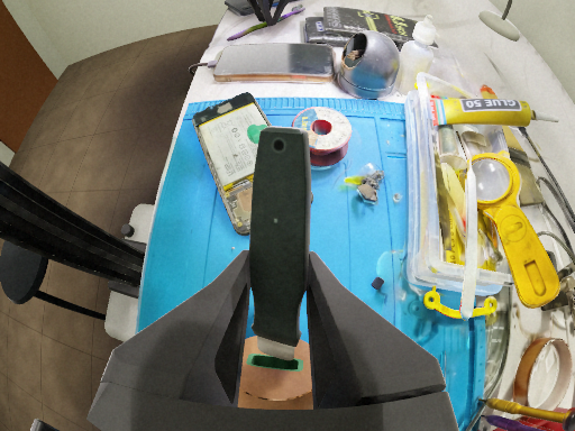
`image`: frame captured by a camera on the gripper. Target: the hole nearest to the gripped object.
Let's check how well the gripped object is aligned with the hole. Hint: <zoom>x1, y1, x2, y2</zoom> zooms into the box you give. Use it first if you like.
<zoom>150, 190, 360, 400</zoom>
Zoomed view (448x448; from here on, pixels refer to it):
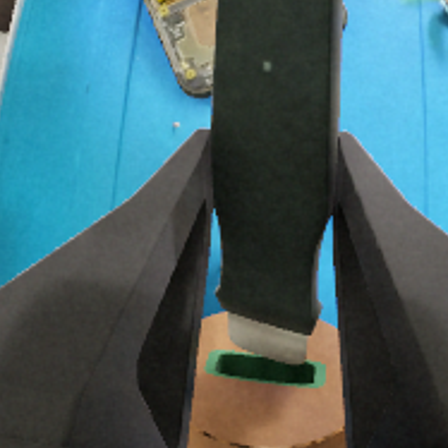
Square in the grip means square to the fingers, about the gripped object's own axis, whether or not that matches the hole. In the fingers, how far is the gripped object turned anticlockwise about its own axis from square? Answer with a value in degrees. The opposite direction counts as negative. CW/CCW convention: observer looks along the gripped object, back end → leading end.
-20
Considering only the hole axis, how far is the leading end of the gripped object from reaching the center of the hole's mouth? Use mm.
5 mm
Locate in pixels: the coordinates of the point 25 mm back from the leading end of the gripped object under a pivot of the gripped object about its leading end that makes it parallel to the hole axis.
(269, 282)
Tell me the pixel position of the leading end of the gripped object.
(266, 356)
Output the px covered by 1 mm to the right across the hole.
3.7
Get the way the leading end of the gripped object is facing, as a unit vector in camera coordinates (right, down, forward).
[-0.05, 0.92, 0.38]
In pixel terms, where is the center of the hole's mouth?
(265, 368)
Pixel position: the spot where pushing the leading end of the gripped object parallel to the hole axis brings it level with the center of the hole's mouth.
(265, 370)
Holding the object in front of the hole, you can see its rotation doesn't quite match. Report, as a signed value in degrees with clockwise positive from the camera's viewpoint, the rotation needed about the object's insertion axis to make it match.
-13 degrees
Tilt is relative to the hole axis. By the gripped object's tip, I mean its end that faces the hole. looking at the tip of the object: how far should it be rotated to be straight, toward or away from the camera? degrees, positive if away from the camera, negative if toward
-11°
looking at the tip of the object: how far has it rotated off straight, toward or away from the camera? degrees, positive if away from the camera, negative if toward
+11°
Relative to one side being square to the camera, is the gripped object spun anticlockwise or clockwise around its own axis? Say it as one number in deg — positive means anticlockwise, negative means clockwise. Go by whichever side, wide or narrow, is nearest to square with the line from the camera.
-20
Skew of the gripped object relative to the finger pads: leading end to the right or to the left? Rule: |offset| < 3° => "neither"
neither
